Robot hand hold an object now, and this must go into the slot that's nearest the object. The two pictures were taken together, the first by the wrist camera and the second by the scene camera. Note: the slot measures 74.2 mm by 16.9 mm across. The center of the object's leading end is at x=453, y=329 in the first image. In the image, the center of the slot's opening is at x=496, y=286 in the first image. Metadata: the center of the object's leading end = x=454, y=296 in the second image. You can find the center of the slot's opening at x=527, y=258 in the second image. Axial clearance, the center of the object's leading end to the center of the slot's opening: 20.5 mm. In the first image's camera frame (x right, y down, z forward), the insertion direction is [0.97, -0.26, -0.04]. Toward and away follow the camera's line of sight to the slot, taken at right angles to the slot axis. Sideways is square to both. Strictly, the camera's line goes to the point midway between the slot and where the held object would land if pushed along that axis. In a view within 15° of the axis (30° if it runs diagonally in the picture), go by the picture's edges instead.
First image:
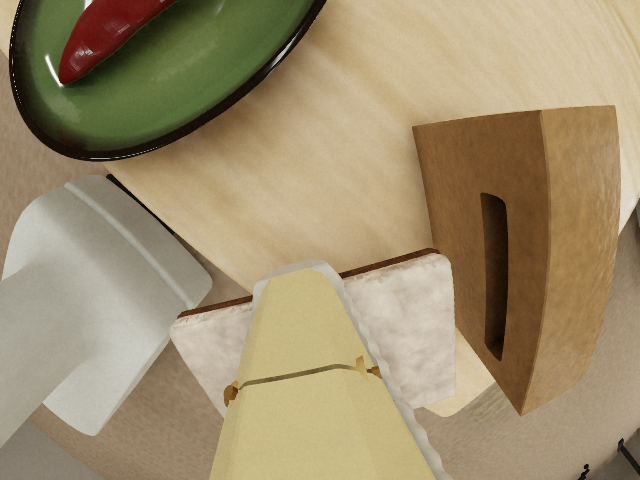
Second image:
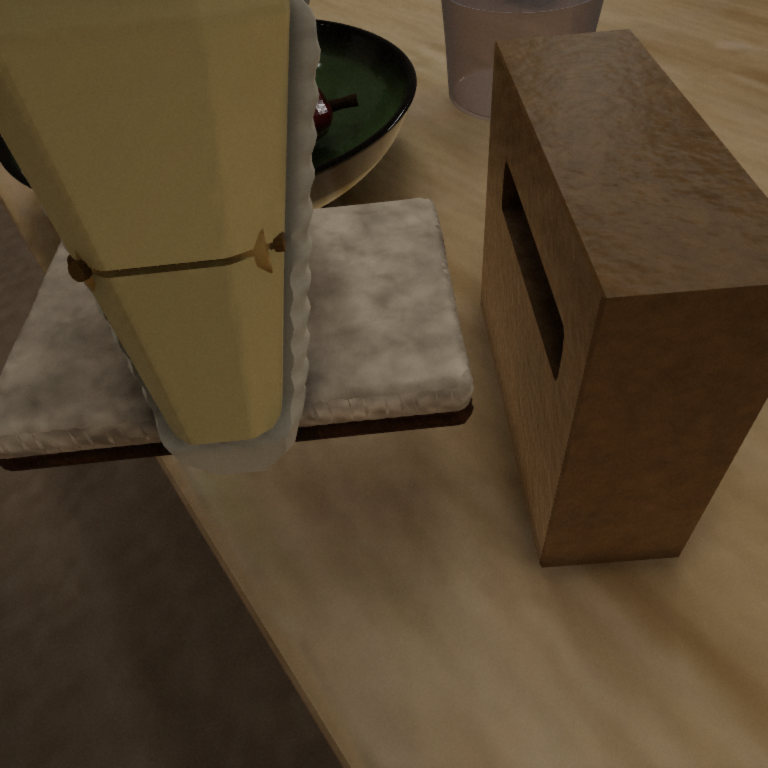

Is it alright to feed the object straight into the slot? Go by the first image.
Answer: No. Shift the object 10.2 mm up in the image and 7.9 mm closer to the camera. Then slide it straight in.
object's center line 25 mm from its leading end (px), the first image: x=394, y=348
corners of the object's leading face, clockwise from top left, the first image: x=439, y=246, x=454, y=259, x=459, y=393, x=449, y=374
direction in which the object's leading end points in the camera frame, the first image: [0.96, -0.27, -0.06]
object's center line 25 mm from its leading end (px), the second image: x=353, y=307
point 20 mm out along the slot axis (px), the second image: x=450, y=264
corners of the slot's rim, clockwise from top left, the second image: x=505, y=156, x=566, y=332, x=556, y=385, x=501, y=207
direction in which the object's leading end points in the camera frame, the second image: [0.99, -0.11, -0.02]
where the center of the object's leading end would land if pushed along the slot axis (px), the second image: x=538, y=289
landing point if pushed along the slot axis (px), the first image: x=495, y=313

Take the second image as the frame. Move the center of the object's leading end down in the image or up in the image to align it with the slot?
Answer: up
